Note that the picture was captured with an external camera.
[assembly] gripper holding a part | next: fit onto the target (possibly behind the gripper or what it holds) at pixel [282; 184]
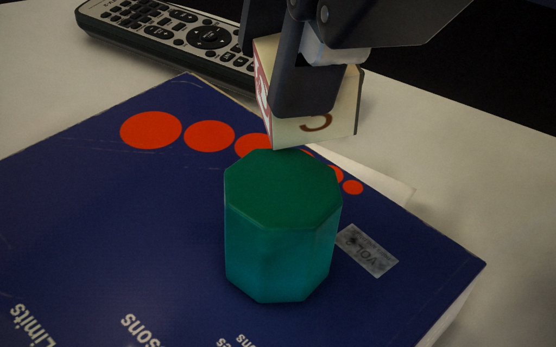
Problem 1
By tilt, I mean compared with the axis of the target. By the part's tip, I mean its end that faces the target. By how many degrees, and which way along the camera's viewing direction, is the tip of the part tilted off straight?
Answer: 7° away from the camera
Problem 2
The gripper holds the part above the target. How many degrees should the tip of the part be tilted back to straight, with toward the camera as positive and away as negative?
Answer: +7°
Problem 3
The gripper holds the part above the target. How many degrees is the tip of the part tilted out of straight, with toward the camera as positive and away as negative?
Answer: -7°
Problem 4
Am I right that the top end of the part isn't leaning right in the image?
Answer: Yes
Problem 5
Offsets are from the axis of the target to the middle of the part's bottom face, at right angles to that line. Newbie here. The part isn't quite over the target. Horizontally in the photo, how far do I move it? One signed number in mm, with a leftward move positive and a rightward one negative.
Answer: +5.3 mm
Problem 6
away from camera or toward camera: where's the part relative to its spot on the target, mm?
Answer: away from camera, 34.7 mm
